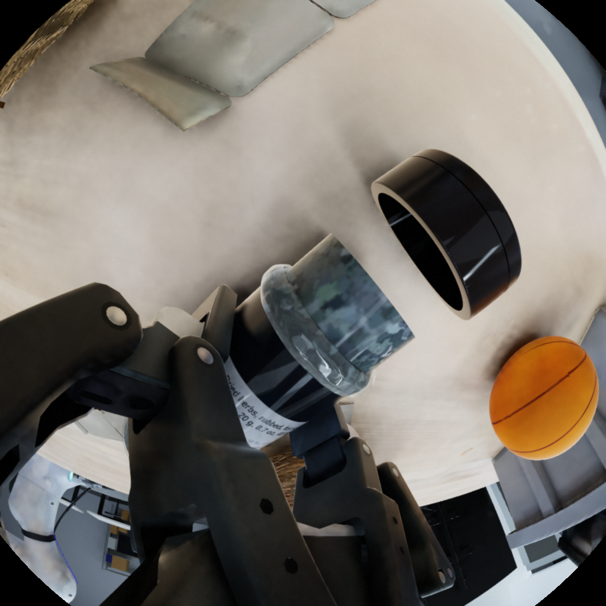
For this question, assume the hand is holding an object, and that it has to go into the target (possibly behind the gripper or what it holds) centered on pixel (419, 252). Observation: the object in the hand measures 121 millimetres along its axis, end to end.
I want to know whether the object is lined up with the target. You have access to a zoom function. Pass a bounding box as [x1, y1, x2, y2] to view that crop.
[220, 120, 580, 480]
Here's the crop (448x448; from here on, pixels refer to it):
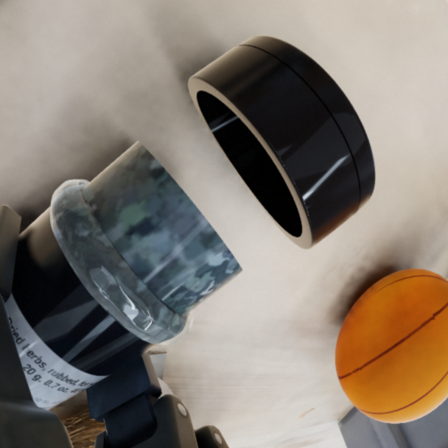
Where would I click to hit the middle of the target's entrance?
(248,164)
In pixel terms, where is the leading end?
(191,205)
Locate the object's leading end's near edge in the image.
(193,203)
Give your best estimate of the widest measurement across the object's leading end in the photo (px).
167 px
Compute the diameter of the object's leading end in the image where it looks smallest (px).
6 px
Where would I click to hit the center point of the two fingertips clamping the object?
(51,277)
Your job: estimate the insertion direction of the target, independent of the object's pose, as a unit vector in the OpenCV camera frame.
[0.78, -0.56, -0.27]
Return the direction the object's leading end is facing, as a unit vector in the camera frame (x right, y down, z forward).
[0.75, -0.63, -0.22]
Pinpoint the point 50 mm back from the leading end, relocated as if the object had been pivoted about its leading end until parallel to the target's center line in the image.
(44,304)
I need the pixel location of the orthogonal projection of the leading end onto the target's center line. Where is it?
(191,205)
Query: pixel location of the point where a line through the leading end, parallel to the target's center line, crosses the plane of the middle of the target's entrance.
(247,165)
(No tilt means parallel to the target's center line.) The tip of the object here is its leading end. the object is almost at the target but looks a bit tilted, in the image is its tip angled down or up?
its tip is angled up.
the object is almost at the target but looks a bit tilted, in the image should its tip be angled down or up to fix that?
its tip should be angled down.
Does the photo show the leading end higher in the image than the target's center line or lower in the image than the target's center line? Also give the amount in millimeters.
lower, 0.1 mm
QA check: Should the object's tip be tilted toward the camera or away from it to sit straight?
The tip should be tilted 3° toward the camera.
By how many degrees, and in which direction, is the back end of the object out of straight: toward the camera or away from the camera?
3°, toward the camera
